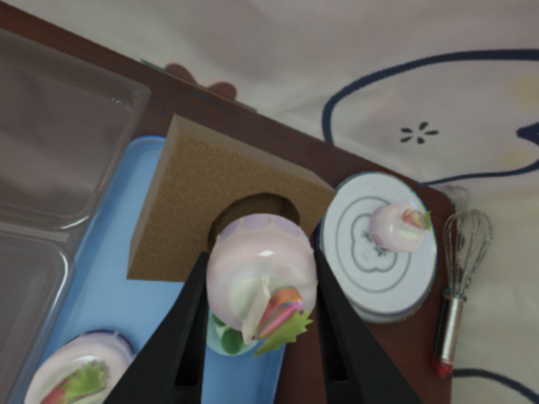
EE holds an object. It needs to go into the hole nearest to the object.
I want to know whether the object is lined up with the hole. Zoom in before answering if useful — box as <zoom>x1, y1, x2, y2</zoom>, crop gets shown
<zoom>150, 170, 350, 370</zoom>
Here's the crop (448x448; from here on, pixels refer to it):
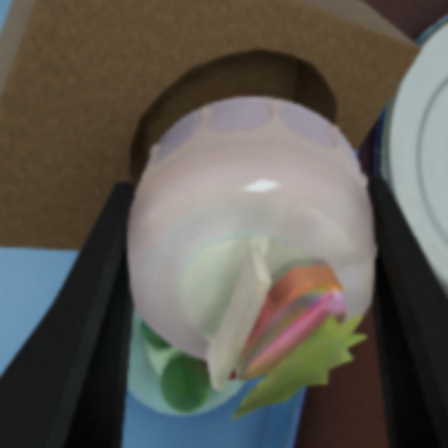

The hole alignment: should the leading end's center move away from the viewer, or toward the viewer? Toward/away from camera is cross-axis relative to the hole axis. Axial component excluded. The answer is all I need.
toward

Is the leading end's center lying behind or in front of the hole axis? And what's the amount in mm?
7.1 mm behind

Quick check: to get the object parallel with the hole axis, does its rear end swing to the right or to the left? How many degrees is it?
16° right

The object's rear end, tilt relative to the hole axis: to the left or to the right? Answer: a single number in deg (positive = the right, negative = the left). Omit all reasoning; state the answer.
-16

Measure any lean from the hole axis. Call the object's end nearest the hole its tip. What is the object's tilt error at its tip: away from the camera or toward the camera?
The tip is off by 16° away from the camera.

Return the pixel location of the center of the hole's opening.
(239, 145)

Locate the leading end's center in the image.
(253, 194)

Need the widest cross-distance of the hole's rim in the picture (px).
219

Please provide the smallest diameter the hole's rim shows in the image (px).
159

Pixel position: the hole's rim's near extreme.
(198, 64)

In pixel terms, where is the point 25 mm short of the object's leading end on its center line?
(252, 252)

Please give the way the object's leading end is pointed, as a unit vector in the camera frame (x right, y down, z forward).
[-0.02, -0.40, 0.92]

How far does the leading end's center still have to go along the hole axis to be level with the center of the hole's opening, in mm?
14.4 mm

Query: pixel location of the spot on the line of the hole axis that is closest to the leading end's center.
(255, 175)

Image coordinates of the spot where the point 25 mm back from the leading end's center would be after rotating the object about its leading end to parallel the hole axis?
(286, 258)

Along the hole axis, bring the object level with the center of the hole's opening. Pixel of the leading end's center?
(238, 164)

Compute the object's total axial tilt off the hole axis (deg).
23
